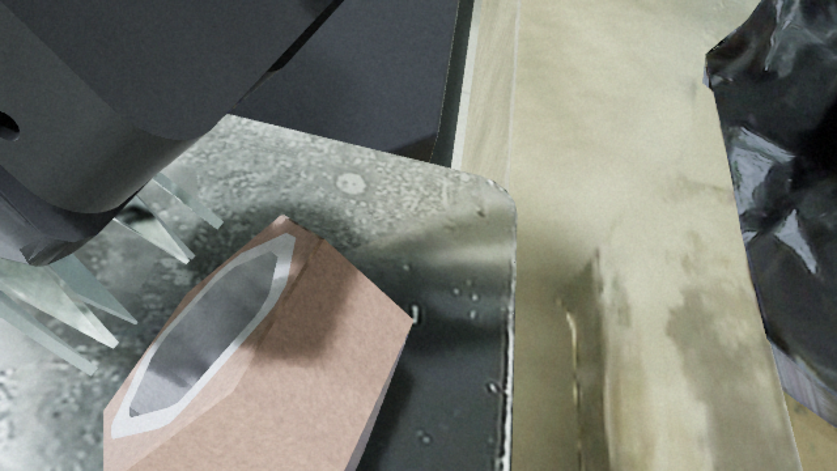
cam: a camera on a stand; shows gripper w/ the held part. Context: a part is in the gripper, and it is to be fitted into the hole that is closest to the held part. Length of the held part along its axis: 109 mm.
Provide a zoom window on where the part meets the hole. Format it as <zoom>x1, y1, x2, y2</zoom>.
<zoom>0, 111, 360, 471</zoom>
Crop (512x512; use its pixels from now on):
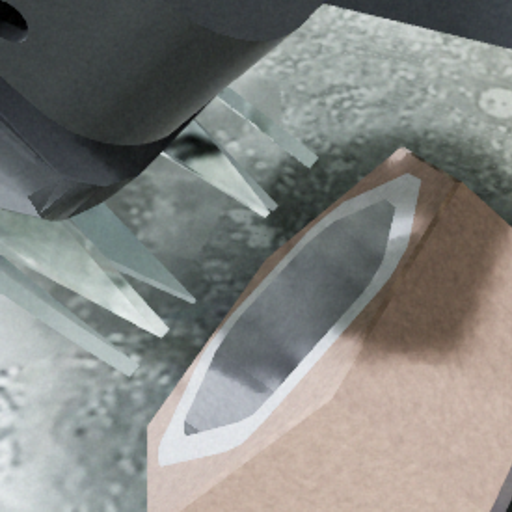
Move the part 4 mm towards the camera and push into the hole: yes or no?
No. That move goes the wrong way. Tilt the part's tail end 11 deg towards the camera, pivoting on its leading end. Shift the part 4 mm away from the camera. Then slide it straight in.
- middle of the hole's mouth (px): (290, 313)
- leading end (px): (229, 267)
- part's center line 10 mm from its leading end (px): (167, 223)
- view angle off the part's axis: 89 deg
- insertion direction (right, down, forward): [0.65, 0.64, 0.40]
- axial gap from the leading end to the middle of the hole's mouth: 12 mm
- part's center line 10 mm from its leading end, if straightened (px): (169, 222)
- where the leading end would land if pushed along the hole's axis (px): (296, 319)
